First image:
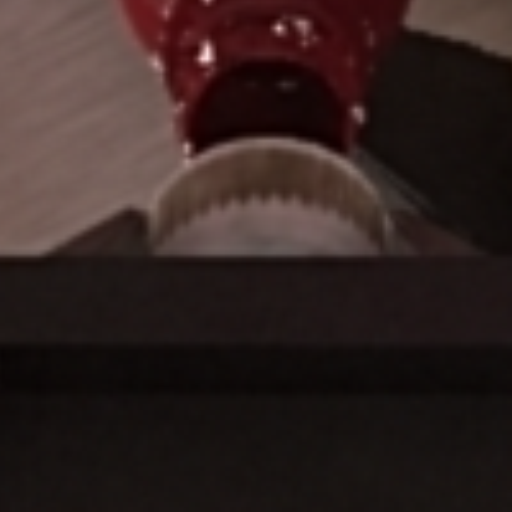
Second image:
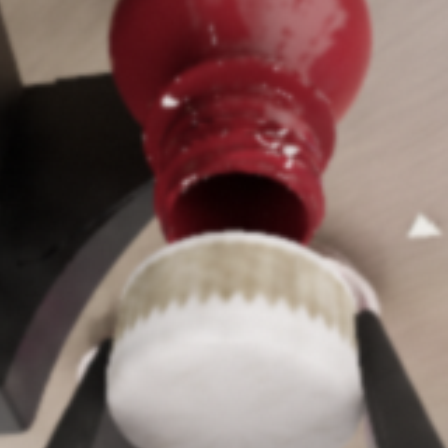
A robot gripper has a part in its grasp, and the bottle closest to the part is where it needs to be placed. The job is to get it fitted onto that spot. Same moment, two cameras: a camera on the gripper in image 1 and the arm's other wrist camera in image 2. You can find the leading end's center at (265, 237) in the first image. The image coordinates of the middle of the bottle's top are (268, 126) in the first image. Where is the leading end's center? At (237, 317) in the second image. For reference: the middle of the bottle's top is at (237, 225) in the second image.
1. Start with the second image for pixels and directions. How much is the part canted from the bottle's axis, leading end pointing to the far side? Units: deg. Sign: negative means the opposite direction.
+5

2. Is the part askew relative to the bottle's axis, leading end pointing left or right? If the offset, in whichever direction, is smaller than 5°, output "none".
none

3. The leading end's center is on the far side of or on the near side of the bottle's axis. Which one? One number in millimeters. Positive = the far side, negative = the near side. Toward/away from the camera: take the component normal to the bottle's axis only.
-3

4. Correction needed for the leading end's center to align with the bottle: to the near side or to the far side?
far side

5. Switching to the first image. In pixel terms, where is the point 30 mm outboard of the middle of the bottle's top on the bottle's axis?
(270, 276)

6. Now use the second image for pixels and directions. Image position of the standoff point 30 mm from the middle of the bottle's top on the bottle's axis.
(237, 401)

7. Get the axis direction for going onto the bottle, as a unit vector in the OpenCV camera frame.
[0.04, -0.74, 0.68]

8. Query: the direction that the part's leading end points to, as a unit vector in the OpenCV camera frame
[0.07, -0.67, 0.74]

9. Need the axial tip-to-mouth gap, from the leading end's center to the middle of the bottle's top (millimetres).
20 mm

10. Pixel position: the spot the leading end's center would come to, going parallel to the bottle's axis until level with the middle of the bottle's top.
(237, 212)

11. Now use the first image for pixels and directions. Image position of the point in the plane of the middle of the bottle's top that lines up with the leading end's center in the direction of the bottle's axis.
(264, 144)
